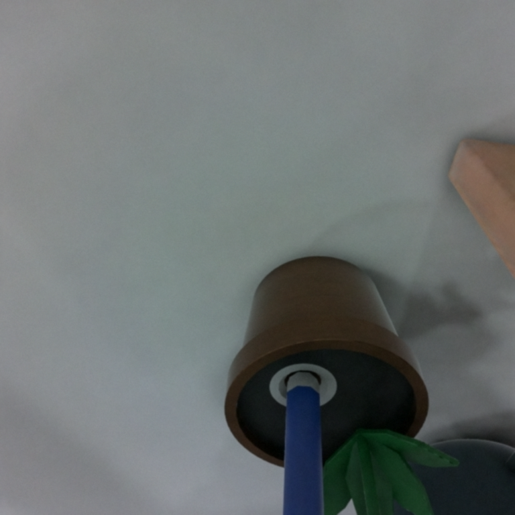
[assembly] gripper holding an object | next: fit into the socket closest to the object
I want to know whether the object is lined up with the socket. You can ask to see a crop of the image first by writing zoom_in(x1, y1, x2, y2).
zoom_in(190, 290, 370, 470)
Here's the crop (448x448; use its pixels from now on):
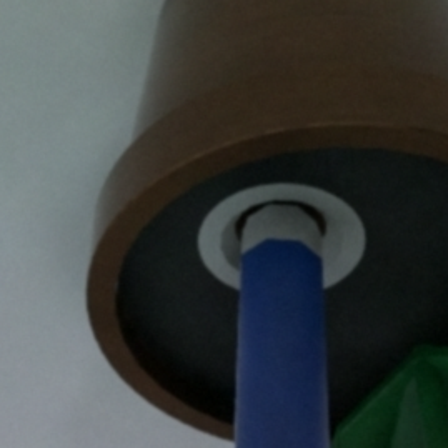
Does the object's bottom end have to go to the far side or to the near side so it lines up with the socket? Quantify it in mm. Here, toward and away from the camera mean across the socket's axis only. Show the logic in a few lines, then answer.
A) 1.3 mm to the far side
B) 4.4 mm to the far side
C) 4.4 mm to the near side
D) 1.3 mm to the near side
Leading end at [281, 227], socket at [281, 242]
Gap along the axis ≈ 1.4 mm
Pushed straight in, it lands at [280, 219]
Its miss has a component of 22.8 px to the near side
Scale that way ≈ 5.23 px/mm
Offset = 22.8 / 5.23 = 4.4 mm
Answer: B
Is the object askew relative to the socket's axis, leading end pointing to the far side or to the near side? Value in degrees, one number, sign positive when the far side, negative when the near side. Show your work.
Leading end at [281, 227]
30 mm back along its center line: [281, 423]
If it were straight, that would be at [292, 433]
The difference has a component of 9.5 px to the near side
At about 5.44 px/mm, that's 9.5 / 5.44 = 1.7 mm
Its tail end leans asin(1.7 / 30) = 3° that way, so its leading end points to the far side
Answer: 3
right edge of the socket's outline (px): [338, 240]
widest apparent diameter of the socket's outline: 114 px
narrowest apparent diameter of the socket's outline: 77 px
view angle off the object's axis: 45°
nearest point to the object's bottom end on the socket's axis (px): [281, 250]
